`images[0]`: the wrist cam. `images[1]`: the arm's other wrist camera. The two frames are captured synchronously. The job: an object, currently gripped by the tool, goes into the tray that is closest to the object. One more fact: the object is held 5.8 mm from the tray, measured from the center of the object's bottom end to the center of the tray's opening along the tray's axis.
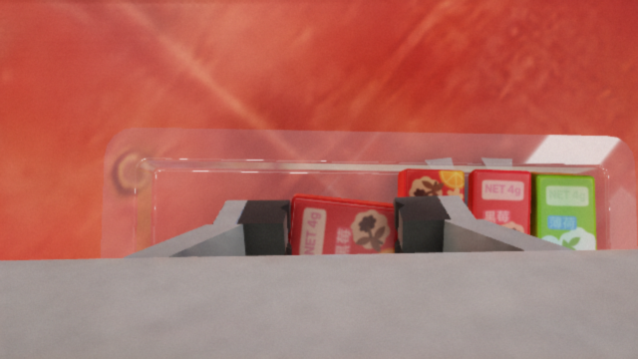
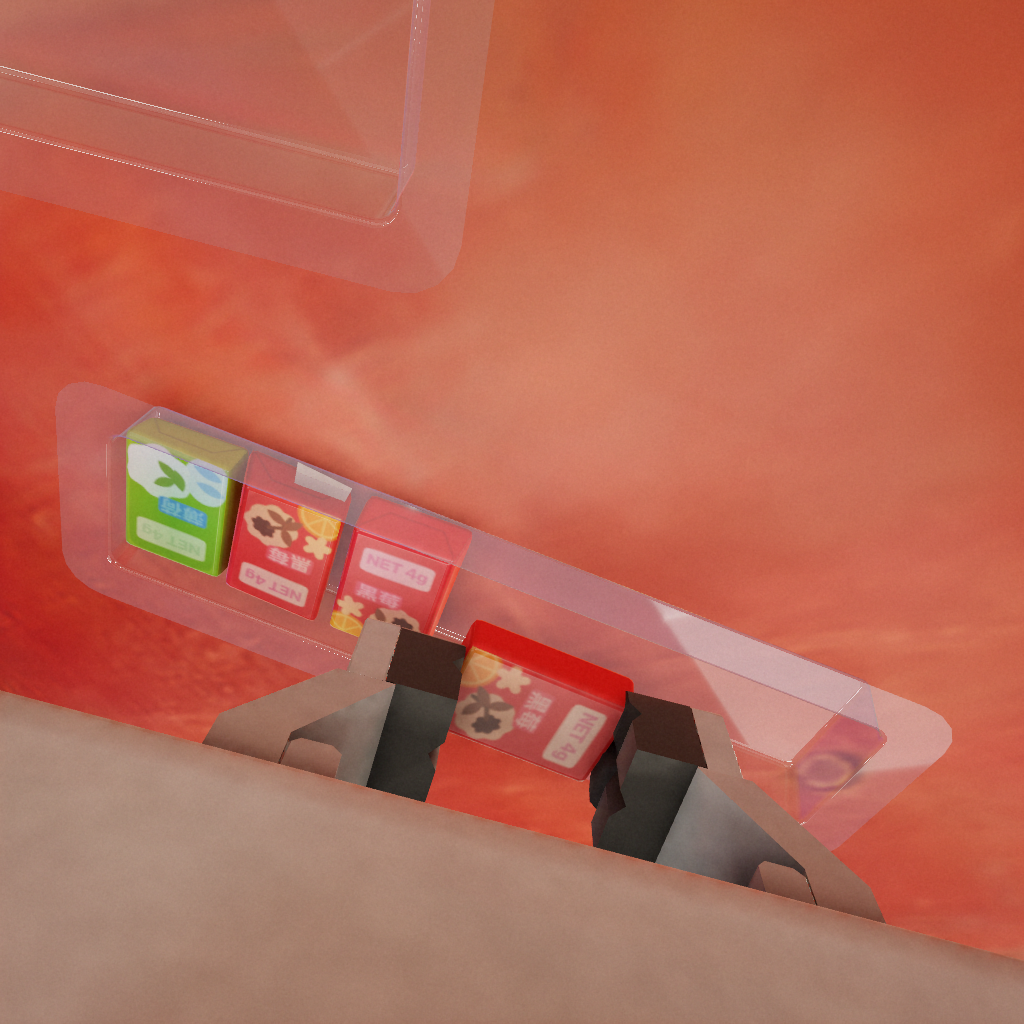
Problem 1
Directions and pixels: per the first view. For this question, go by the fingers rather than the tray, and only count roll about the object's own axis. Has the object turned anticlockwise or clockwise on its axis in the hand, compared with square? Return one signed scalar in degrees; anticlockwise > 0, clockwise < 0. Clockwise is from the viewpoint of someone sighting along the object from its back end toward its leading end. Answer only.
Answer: -7
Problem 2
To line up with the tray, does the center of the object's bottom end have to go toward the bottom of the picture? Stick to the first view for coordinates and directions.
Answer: No
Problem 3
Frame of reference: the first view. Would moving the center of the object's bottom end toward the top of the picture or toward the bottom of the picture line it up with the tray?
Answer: Up
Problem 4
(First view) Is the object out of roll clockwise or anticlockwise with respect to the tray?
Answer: Clockwise
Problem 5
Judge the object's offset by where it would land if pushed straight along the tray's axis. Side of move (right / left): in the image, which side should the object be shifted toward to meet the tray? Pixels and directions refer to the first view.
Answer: Right
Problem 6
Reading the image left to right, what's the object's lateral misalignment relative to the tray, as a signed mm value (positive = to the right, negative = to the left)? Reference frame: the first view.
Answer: -9.8 mm
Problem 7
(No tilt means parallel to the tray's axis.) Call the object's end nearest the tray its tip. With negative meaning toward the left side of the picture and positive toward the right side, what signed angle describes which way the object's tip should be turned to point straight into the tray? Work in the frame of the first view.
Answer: -5°
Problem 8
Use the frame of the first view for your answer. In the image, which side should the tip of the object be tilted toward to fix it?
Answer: Left
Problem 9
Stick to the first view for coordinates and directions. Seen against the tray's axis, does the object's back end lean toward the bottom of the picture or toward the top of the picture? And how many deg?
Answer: Down, 11 degrees
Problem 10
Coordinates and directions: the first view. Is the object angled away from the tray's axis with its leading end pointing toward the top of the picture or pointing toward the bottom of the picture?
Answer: Up
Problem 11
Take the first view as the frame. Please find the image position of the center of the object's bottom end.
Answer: (342,231)
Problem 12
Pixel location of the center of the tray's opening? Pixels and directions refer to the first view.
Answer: (378,219)
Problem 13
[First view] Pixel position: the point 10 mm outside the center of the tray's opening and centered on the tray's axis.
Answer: (385,220)
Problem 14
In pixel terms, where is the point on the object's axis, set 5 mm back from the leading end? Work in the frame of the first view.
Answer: (342,236)
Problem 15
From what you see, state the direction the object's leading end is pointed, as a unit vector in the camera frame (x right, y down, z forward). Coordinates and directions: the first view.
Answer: [0.03, -0.13, 0.99]
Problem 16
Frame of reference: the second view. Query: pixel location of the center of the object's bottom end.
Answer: (533,685)
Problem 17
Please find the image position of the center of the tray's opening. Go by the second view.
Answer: (477,644)
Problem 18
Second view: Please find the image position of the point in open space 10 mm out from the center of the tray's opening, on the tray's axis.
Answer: (459,694)
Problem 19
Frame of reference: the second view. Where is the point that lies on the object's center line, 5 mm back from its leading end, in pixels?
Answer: (531,708)
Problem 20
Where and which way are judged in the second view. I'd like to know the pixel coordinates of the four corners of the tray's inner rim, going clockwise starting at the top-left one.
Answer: (108,432), (890,735), (795,827), (107,564)
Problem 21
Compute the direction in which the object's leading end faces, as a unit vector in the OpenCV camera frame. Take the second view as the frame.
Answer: [0.08, -0.51, 0.86]
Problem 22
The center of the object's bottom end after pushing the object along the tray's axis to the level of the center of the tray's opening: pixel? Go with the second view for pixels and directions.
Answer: (541,656)
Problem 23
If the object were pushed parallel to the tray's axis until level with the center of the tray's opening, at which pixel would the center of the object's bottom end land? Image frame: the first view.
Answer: (340,230)
